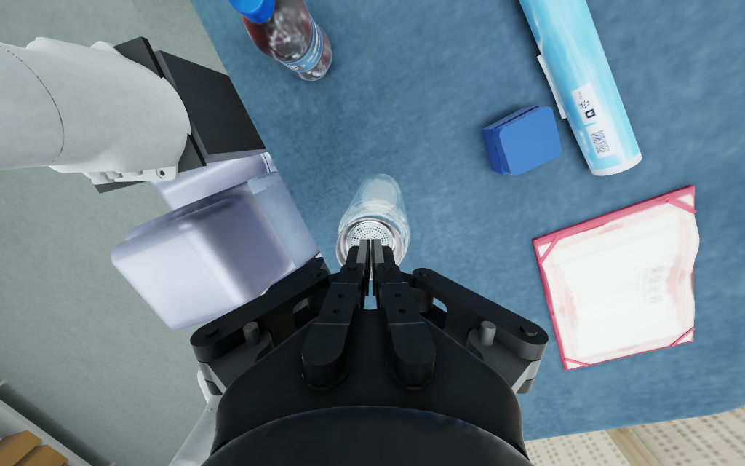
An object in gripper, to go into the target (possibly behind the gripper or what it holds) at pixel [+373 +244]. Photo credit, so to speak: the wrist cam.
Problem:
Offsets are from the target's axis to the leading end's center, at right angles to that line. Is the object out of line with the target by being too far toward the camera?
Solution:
Yes
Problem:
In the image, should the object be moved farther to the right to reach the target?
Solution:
Yes
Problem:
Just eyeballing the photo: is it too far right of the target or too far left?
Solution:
It's too far left.
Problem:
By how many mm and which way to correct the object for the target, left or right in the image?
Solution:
3 mm right
